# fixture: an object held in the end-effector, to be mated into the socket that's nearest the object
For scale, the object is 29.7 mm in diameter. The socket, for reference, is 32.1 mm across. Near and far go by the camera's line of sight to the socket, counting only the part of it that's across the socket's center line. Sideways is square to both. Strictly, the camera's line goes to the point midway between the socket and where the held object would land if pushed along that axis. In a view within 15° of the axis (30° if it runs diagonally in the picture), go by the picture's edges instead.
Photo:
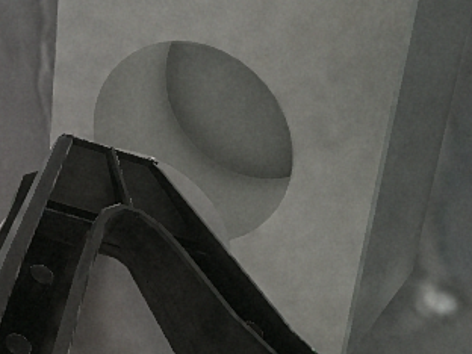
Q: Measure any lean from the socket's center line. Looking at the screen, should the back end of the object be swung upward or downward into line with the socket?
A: upward
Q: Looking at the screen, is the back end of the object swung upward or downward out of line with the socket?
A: downward
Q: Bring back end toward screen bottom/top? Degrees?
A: Toward screen top, 11°
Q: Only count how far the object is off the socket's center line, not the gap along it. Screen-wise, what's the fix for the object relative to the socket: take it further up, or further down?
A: Take it further up on the screen.
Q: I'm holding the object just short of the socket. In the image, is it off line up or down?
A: down
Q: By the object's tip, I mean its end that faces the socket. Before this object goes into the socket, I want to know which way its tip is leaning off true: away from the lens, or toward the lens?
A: Away from the lens
